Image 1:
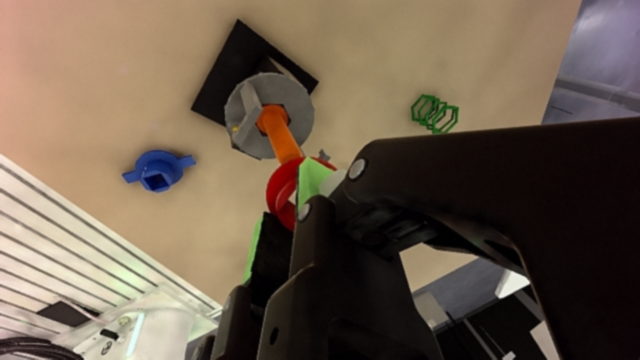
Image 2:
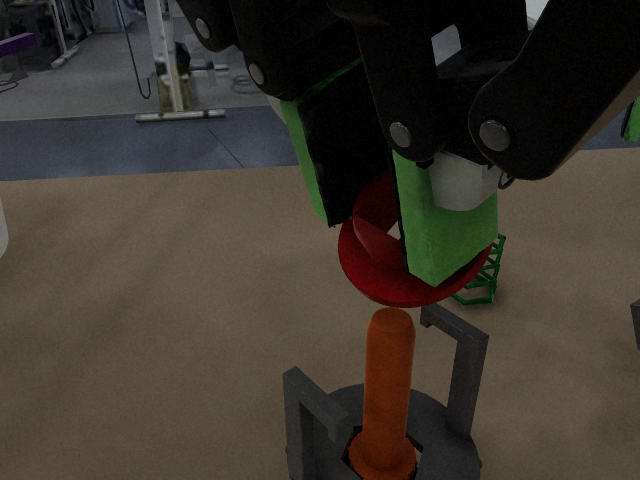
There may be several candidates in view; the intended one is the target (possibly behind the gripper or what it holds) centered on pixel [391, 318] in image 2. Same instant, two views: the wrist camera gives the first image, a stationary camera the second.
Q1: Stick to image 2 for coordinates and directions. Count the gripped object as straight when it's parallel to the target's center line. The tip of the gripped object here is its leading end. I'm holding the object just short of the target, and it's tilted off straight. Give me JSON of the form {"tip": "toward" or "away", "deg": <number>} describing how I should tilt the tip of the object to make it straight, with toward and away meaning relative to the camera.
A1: {"tip": "toward", "deg": 27}

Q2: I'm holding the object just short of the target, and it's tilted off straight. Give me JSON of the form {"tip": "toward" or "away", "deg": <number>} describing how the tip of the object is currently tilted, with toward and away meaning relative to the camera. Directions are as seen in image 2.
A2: {"tip": "away", "deg": 27}

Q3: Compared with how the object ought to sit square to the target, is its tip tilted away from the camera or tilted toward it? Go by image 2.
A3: Away from the camera

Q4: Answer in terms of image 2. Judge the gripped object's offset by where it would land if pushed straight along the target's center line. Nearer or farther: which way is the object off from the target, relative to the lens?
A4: Farther

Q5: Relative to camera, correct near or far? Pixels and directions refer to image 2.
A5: Near

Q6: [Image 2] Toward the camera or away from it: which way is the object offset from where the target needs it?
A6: Away

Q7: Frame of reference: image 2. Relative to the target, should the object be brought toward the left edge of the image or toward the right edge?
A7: It should be brought toward the left edge.

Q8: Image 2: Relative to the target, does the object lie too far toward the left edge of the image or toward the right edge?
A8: It lies too far toward the right edge.

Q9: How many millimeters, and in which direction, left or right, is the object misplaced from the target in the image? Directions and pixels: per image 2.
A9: 4 mm, right

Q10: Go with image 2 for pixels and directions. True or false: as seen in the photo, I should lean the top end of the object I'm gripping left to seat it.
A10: False

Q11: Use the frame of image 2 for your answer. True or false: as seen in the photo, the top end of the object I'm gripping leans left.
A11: True
